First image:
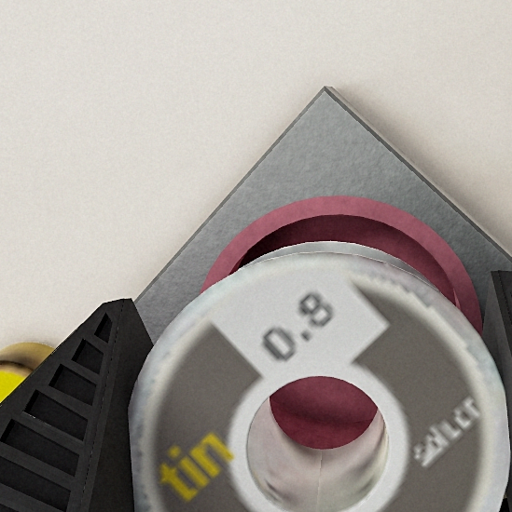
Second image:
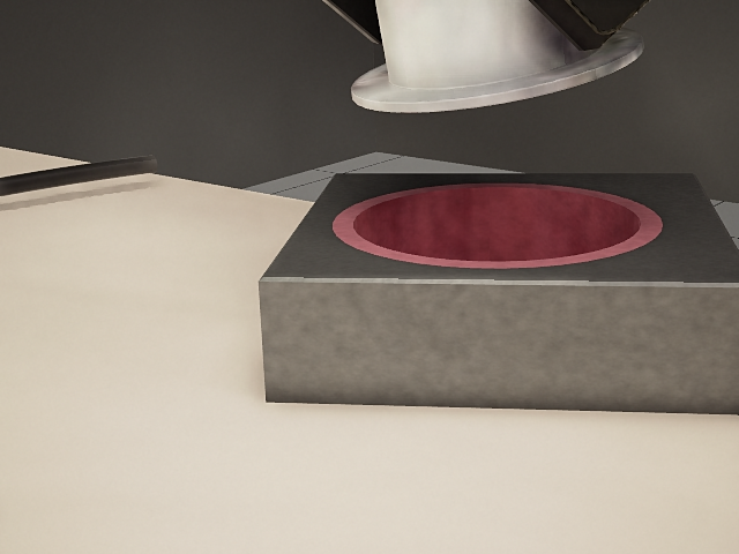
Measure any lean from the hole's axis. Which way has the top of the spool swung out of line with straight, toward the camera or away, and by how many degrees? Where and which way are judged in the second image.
Toward the camera, 3°
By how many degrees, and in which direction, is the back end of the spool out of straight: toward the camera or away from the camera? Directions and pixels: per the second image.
3°, toward the camera
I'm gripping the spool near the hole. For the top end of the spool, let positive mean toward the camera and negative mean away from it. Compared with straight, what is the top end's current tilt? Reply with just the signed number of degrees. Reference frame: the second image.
3
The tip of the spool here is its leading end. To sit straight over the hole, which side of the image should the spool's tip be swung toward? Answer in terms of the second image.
Left
